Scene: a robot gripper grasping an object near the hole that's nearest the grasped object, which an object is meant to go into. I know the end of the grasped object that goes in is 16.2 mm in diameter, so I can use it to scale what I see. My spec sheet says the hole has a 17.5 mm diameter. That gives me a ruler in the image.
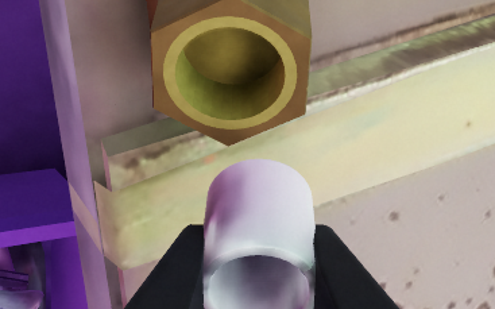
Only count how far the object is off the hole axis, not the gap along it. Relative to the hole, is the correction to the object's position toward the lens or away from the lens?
Toward the lens
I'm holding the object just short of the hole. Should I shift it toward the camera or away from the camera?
I should shift it toward the camera.
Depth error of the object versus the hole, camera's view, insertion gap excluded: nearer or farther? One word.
farther
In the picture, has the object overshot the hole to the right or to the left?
It has overshot to the right.
